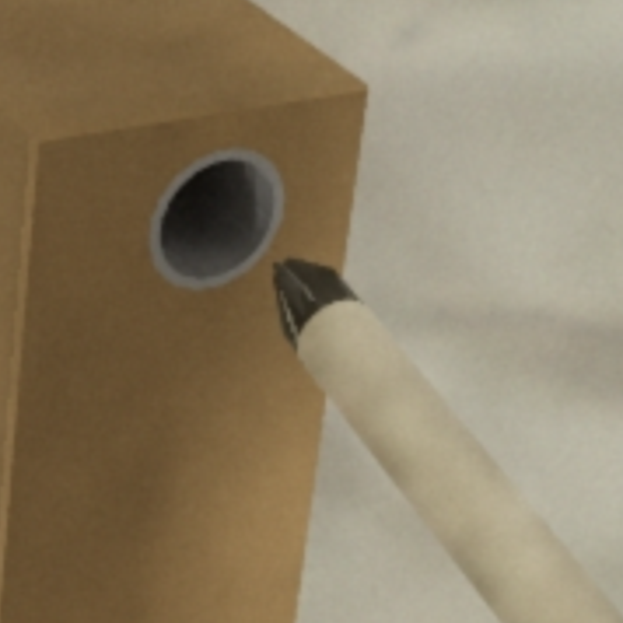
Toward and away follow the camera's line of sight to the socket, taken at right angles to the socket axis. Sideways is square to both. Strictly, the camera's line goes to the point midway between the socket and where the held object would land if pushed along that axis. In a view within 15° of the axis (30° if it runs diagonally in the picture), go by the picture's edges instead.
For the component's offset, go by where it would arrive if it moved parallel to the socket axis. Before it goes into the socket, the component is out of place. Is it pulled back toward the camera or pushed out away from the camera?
Pulled back
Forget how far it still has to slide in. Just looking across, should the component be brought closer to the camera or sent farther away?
farther away
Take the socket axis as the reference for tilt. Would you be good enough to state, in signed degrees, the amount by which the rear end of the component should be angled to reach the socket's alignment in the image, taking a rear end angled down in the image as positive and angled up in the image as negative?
-7°
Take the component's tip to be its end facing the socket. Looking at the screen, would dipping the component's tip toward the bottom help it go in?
Yes
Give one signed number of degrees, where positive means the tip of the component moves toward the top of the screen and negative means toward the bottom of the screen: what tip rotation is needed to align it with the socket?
-7
